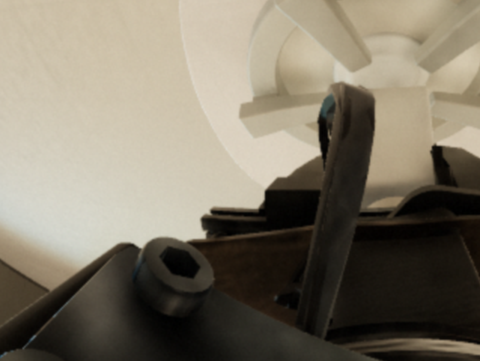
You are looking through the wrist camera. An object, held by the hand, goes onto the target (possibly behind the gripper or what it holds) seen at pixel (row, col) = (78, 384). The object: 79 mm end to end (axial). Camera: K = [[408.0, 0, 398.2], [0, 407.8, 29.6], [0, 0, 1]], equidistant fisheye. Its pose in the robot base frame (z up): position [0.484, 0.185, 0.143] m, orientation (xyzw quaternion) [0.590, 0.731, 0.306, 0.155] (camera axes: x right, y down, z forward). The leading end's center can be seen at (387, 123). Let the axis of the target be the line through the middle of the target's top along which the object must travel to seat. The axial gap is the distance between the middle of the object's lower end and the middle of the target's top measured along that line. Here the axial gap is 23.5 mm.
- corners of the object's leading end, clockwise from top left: (343, 88), (428, 85), (427, 154), (349, 157)
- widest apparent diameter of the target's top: 73 px
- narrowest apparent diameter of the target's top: 50 px
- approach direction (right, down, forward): [-0.13, -0.63, 0.76]
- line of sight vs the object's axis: 31°
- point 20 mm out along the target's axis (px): (389, 111)
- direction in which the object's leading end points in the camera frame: [-0.07, -0.31, 0.95]
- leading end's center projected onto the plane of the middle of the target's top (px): (381, 85)

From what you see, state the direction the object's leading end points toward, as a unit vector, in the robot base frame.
[0.34, 0.15, -0.93]

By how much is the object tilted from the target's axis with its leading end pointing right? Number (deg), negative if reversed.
2

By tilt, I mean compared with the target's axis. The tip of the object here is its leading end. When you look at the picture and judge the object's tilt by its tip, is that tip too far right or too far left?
The tip is too far right.

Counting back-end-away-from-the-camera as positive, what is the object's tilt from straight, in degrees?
-22 degrees

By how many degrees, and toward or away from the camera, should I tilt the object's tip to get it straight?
22 degrees, toward the camera.

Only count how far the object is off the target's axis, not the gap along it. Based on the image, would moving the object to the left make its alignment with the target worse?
Yes

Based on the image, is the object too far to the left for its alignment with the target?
Yes

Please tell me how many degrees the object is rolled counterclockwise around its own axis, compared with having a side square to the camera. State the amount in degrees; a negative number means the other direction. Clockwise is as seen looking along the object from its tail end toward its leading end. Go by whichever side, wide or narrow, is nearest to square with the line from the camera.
-2

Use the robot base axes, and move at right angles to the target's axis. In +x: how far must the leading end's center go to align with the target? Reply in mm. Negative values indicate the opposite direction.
-4.4

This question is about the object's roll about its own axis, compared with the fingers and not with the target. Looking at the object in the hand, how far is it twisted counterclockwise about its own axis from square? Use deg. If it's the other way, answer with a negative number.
-2

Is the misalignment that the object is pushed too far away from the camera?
Yes

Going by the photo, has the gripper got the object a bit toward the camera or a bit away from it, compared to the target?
A bit away from the camera, 4.0 mm.
